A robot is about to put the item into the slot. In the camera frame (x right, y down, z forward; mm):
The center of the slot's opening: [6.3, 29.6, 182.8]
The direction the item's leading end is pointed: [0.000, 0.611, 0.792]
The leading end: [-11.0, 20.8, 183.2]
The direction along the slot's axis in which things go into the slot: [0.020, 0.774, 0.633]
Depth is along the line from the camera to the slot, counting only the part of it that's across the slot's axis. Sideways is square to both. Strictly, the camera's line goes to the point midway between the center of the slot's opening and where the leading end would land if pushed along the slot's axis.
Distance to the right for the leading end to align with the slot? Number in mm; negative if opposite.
16.8
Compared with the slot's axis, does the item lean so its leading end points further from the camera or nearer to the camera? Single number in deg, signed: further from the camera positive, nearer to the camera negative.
13.1
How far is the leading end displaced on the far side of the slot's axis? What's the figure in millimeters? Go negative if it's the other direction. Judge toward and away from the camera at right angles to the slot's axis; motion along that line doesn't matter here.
6.6
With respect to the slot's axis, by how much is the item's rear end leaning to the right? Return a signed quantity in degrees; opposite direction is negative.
0.6
